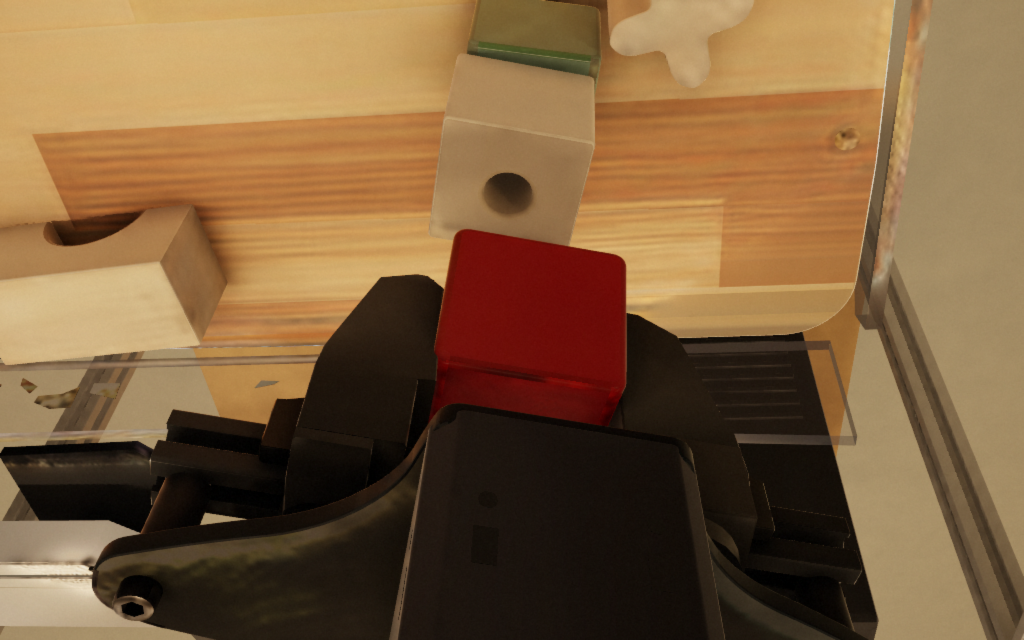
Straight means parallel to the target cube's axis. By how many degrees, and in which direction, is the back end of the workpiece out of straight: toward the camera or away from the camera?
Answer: 9°, away from the camera

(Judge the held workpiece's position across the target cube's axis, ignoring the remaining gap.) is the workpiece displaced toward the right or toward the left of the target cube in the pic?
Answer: toward the right
